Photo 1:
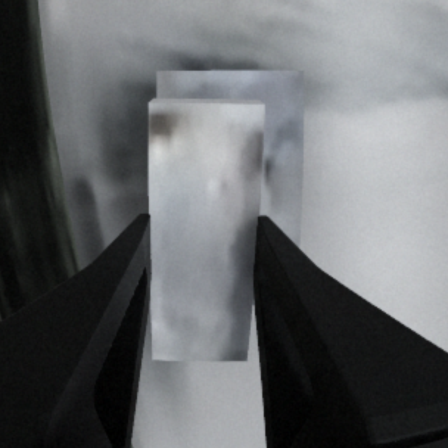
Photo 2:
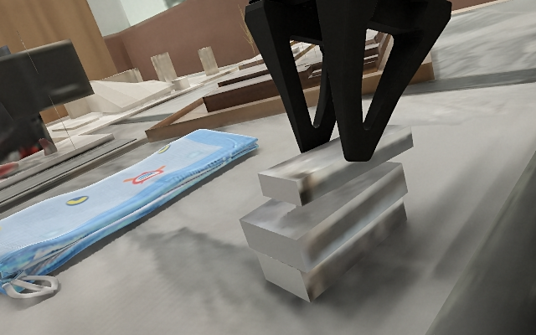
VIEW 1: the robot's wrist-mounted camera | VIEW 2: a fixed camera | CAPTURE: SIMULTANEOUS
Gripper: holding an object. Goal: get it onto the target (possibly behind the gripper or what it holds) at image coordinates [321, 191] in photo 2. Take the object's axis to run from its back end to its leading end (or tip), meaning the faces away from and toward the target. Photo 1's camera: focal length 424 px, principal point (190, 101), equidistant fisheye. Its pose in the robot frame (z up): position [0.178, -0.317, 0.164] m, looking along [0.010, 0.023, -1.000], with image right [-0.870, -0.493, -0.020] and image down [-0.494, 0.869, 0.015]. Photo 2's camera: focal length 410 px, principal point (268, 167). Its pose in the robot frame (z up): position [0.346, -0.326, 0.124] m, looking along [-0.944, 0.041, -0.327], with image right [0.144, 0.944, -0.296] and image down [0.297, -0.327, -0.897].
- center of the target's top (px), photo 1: (231, 195)
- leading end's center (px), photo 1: (203, 233)
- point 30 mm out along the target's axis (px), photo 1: (240, 224)
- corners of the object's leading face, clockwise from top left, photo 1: (153, 98), (258, 99), (243, 339), (156, 338)
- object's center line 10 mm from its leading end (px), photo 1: (203, 248)
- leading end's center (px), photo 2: (341, 170)
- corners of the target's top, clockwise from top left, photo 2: (237, 219), (338, 156), (403, 162), (296, 240)
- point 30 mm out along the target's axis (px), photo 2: (305, 137)
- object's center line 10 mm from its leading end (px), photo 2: (337, 151)
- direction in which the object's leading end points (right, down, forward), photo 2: [0.23, 0.93, 0.29]
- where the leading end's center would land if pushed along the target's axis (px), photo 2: (345, 184)
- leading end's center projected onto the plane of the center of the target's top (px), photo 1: (202, 225)
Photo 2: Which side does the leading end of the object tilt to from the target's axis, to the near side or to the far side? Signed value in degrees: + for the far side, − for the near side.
-3
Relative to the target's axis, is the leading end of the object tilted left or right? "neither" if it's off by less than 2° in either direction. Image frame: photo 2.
left
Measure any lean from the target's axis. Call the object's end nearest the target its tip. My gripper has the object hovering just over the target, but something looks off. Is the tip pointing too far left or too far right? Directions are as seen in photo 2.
Too far left.
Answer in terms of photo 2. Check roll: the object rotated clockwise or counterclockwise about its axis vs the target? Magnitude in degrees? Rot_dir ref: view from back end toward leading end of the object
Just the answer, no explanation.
clockwise, 1°
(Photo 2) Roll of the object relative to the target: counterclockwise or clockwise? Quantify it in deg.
clockwise, 1°
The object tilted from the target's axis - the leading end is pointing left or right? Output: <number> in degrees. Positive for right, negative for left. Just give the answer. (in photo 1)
+1
